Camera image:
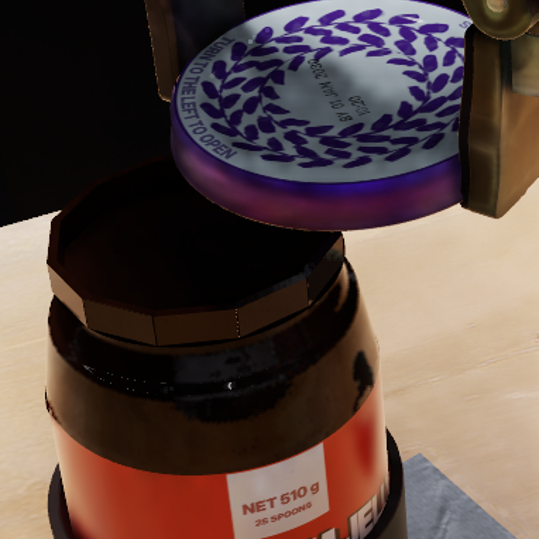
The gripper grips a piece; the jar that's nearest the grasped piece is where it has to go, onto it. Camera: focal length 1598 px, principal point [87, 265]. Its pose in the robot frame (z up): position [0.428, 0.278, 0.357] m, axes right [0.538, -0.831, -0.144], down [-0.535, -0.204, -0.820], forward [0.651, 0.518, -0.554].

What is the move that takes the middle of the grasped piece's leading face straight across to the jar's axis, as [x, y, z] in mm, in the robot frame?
[-13.9, 28.4, 0.0]
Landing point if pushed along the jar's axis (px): [351, 217]

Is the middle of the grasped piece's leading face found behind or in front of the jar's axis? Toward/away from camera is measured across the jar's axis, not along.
In front
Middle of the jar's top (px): [192, 226]

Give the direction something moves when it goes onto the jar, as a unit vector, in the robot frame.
[0.00, 0.00, -1.00]
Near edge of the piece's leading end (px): [364, 231]

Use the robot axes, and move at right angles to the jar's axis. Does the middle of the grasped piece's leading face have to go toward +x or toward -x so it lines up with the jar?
-x

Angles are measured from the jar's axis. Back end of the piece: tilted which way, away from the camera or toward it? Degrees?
Toward the camera, 4.5°

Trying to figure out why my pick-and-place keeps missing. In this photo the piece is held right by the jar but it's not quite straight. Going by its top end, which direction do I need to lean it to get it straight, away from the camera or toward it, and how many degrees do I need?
Away from the camera, 4.5°
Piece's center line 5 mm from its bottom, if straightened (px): [344, 101]
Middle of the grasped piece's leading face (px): [345, 124]
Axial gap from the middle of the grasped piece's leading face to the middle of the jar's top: 21.1 mm
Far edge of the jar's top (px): [190, 150]
